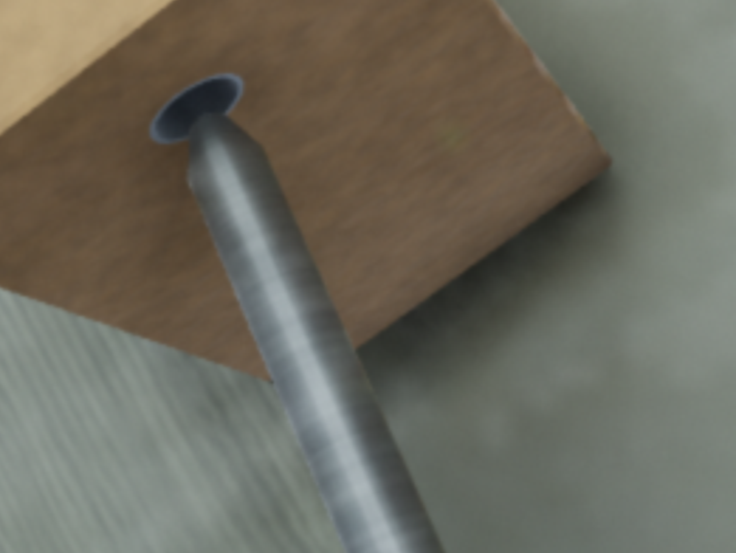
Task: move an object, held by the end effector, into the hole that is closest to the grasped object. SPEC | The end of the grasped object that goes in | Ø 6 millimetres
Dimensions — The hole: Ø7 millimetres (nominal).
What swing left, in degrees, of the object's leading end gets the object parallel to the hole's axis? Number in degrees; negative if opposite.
8
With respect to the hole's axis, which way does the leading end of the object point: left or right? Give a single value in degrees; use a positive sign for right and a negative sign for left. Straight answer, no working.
8
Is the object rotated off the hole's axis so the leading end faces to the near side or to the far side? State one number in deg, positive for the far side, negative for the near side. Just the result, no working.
5
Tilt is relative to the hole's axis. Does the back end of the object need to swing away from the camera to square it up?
Yes
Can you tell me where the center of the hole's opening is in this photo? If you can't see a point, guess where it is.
(197, 109)
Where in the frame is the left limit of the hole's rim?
(156, 135)
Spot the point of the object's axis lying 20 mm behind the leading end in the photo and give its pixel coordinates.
(309, 355)
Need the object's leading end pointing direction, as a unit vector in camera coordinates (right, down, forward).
[-0.36, -0.82, 0.44]
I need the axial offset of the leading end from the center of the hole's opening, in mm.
1.2 mm
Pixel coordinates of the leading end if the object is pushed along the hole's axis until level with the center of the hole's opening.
(199, 109)
